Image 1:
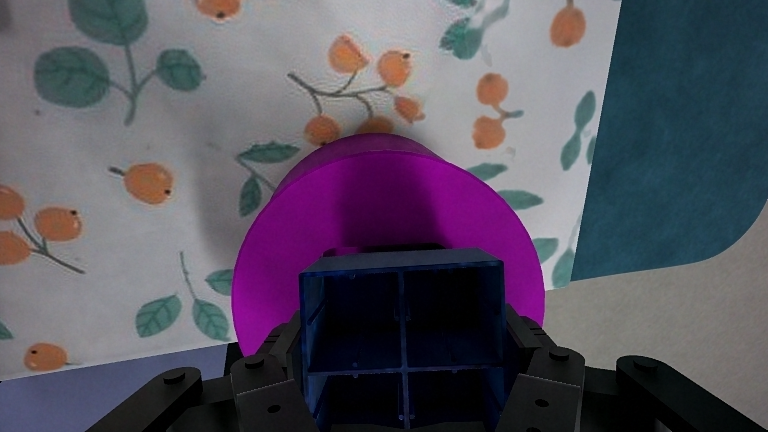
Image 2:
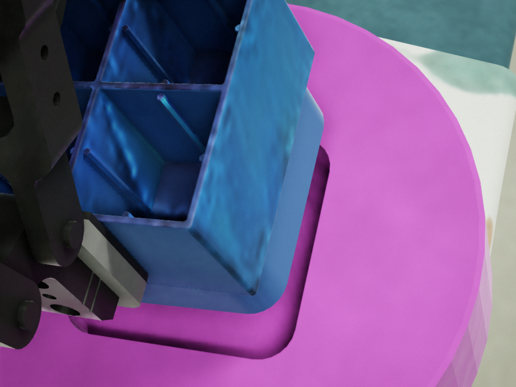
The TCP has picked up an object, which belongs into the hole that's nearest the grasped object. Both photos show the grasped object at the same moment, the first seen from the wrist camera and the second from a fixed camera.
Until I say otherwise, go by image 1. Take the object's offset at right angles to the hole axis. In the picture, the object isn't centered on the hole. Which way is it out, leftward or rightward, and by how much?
Rightward, 6.5 mm
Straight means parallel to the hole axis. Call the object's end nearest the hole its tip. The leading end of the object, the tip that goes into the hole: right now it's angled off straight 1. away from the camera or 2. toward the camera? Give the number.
1
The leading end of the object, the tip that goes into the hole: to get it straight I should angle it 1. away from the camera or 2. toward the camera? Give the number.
2
